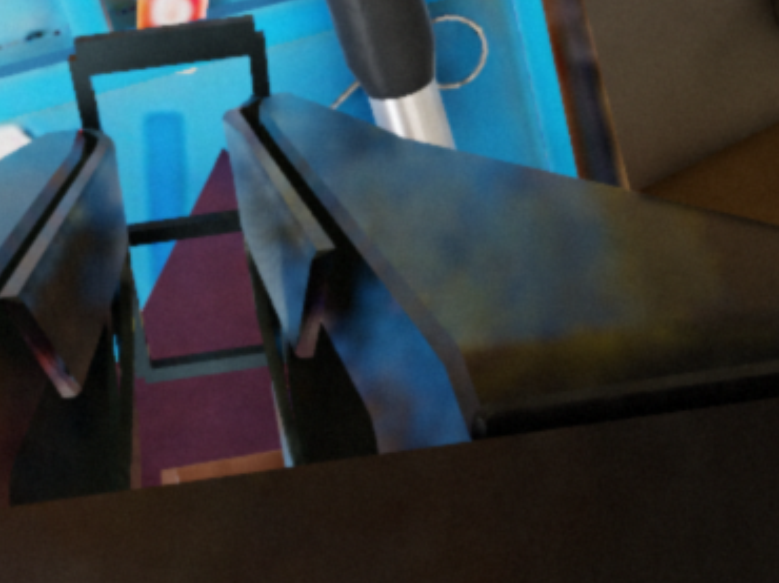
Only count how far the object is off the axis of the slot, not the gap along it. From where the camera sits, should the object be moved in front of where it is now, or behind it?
behind
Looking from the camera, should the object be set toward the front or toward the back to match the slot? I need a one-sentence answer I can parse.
It should be set toward the back.
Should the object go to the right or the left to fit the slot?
It should go to the right.
